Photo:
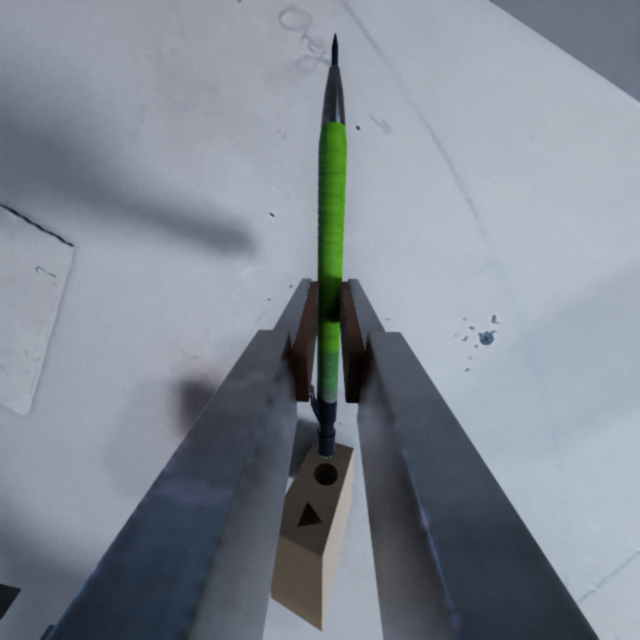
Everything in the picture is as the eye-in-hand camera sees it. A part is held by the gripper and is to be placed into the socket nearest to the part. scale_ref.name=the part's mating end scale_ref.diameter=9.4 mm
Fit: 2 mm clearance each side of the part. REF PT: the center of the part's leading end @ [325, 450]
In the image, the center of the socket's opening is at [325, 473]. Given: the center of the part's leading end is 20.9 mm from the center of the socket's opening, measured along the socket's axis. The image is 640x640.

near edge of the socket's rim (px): [325, 485]
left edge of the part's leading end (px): [317, 449]
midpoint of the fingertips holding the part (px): [329, 298]
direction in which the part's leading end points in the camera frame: [-0.01, 0.96, 0.29]
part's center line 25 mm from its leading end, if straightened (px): [326, 406]
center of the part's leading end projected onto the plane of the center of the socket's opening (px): [325, 483]

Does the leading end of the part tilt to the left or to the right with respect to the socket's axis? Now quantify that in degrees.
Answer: 0.4 deg left

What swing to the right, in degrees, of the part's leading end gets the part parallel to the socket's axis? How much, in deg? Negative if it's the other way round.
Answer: 0.4

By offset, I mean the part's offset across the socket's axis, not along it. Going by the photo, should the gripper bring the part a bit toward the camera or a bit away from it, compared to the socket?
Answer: A bit away from the camera, 5.7 mm.

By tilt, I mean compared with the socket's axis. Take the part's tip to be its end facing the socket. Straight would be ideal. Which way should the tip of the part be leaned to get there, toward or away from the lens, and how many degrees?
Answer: Toward the lens, 5.6°
